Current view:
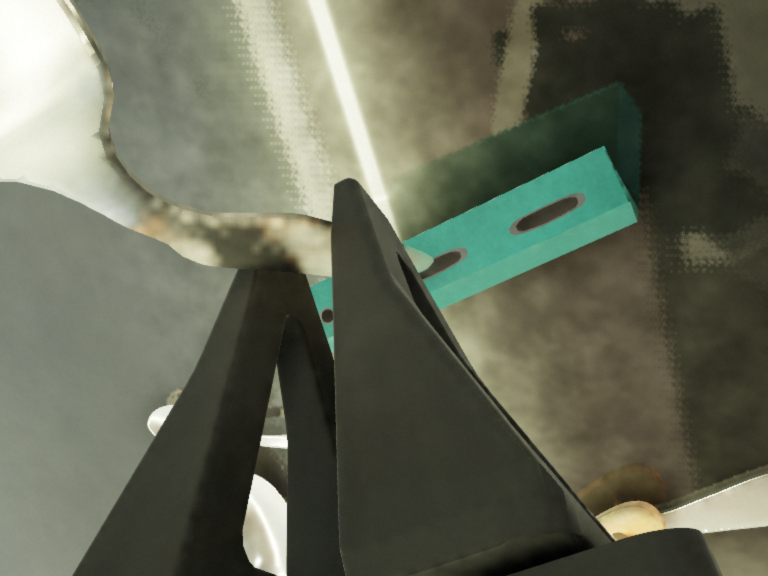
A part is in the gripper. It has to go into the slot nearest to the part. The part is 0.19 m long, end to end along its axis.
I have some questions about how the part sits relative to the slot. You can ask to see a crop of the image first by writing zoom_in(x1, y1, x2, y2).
zoom_in(370, 230, 490, 350)
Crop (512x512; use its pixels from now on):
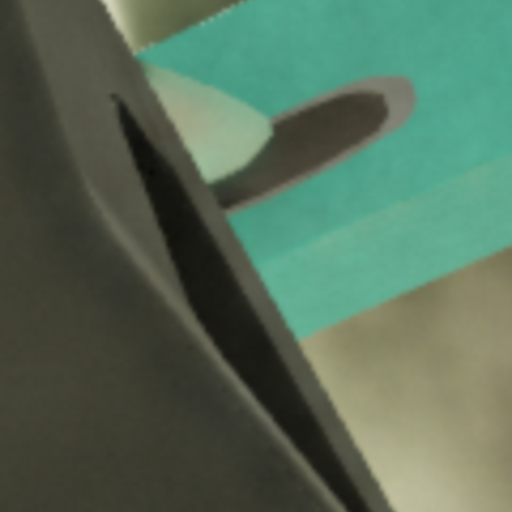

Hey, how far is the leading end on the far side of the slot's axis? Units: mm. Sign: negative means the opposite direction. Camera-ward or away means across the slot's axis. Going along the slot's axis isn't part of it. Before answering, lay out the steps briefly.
Leading end at (204, 176), slot at (266, 160)
Gap along the axis ≈ 10.0 mm
Pushed straight in, it lands at (255, 188)
Its miss has a component of 4.1 px away from the camera
Scale that way ≈ 16.3 px/mm
Offset = 4.1 / 16.3 = 0.3 mm
Answer: +0.3

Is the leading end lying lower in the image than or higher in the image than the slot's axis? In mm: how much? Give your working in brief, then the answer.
Leading end at (204, 176), slot at (266, 160)
Gap along the axis ≈ 10.0 mm
Pushed straight in, it lands at (255, 188)
Its miss has a component of 29.9 px down in the image
Scale that way ≈ 17.03 px/mm
Offset = 29.9 / 17.03 = 1.8 mm
Answer: lower, 1.8 mm
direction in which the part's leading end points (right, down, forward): [0.33, 0.05, 0.94]
